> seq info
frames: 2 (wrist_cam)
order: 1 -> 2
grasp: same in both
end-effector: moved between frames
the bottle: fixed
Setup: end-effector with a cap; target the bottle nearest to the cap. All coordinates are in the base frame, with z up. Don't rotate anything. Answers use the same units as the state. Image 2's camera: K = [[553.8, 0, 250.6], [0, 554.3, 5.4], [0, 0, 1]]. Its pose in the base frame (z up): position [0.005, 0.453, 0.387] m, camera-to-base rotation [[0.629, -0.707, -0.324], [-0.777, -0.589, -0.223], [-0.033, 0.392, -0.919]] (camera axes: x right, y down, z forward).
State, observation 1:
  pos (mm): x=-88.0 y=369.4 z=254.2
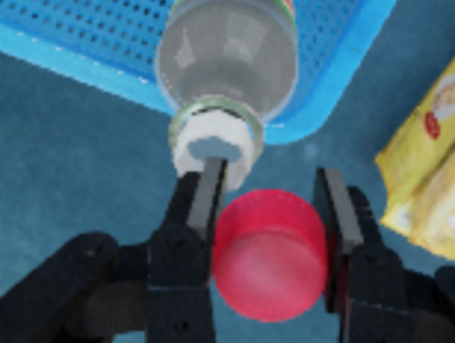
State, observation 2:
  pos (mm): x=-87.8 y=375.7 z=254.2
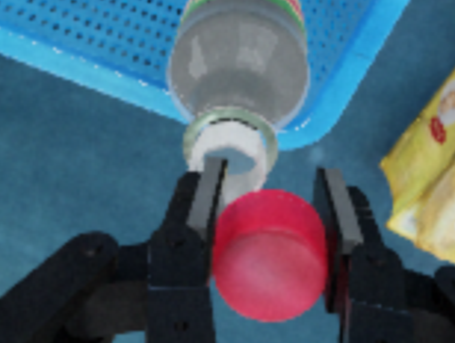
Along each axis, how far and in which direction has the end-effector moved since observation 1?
x=0.2 y=6.3 z=0.0
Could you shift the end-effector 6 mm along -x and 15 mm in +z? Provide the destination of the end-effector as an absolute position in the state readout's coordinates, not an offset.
x=-93.8 y=375.7 z=269.2
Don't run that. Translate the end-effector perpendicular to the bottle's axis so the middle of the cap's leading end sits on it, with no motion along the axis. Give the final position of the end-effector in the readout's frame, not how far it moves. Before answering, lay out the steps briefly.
Now at x=-87.8 y=375.7 z=254.2
Move by x=-8.3 y=10.9 z=0.0
x: -87.8 - 8.3 = -96.1
y: 375.7 + 10.9 = 386.6
z: 254.2 + 0.0 = 254.2
Answer: x=-96.1 y=386.6 z=254.2
